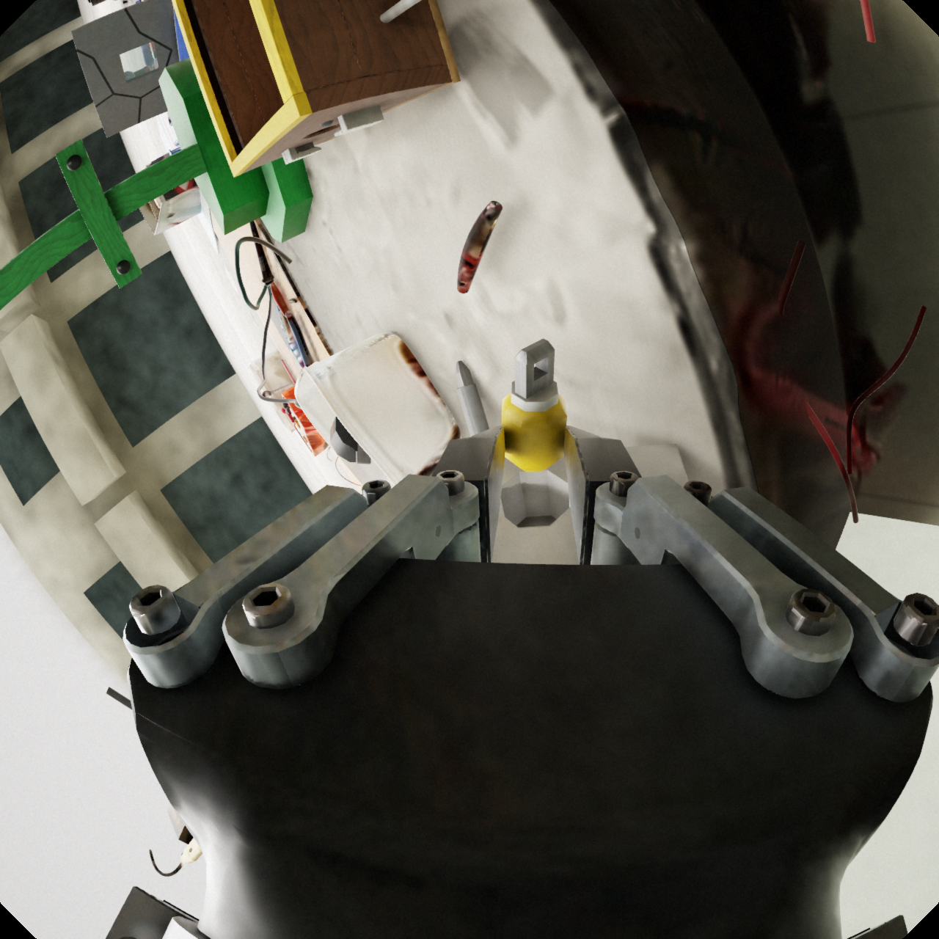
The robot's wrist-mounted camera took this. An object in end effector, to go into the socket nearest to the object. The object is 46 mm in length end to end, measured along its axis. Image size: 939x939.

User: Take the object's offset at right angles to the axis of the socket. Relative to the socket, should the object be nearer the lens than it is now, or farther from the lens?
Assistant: Nearer
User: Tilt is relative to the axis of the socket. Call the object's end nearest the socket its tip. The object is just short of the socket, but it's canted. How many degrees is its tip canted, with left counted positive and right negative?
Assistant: +7°
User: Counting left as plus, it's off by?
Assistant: -1.3 mm
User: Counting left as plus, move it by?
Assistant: 1.3 mm
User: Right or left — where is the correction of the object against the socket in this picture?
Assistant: Left
